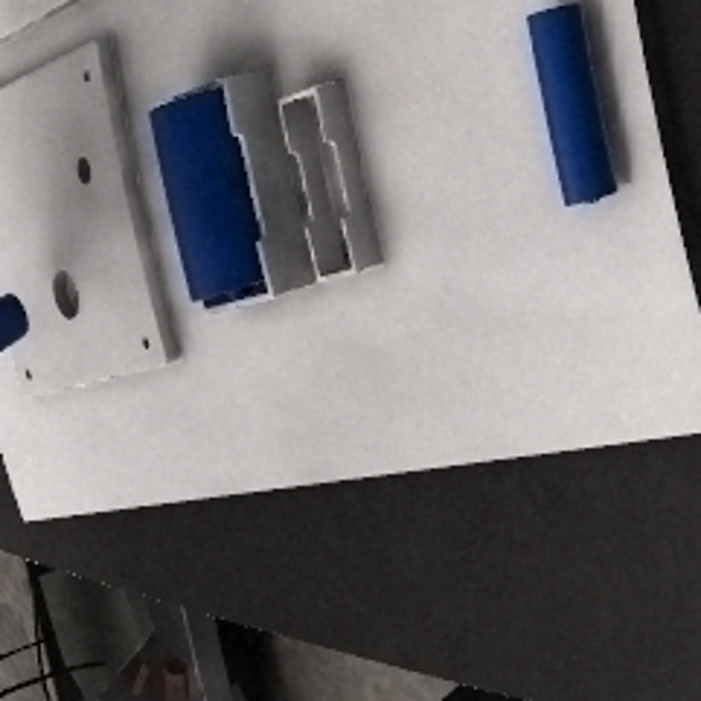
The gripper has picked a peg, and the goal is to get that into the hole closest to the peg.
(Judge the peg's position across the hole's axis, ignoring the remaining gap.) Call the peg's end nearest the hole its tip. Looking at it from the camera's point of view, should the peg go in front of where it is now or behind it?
front
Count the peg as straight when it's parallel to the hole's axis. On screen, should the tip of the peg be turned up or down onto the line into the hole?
down
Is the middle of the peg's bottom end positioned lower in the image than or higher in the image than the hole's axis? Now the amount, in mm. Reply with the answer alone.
0 mm
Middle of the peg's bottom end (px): (16, 314)
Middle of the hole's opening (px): (65, 294)
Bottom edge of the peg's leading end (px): (25, 335)
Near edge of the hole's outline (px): (76, 290)
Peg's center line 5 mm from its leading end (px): (7, 320)
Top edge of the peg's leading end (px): (7, 292)
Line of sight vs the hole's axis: 57°
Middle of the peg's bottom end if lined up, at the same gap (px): (29, 308)
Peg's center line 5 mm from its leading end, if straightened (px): (6, 318)
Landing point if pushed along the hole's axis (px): (51, 300)
